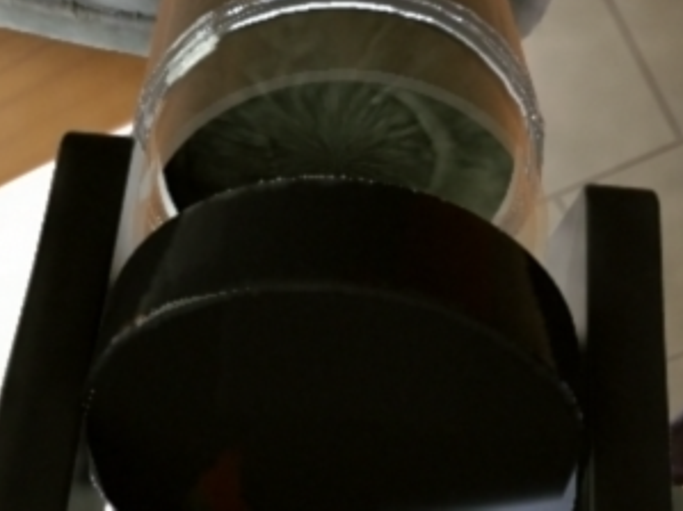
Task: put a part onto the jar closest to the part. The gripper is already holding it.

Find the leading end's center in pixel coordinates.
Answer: (339, 352)
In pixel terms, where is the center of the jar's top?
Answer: (340, 243)
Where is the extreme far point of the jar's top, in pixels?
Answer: (344, 392)
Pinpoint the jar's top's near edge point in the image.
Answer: (336, 67)
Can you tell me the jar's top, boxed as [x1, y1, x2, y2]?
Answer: [132, 68, 550, 392]
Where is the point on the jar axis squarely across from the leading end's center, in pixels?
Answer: (341, 282)
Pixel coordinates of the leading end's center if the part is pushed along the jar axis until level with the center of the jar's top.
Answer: (338, 312)
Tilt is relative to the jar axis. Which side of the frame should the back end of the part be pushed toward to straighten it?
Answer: Right
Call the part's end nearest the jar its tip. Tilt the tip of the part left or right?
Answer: Left
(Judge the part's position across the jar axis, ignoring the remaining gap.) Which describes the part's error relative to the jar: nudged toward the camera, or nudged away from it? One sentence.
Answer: It's nudged away from the camera.
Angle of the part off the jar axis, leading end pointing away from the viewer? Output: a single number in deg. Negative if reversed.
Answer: -3
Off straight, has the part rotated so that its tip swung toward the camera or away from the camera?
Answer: Toward the camera
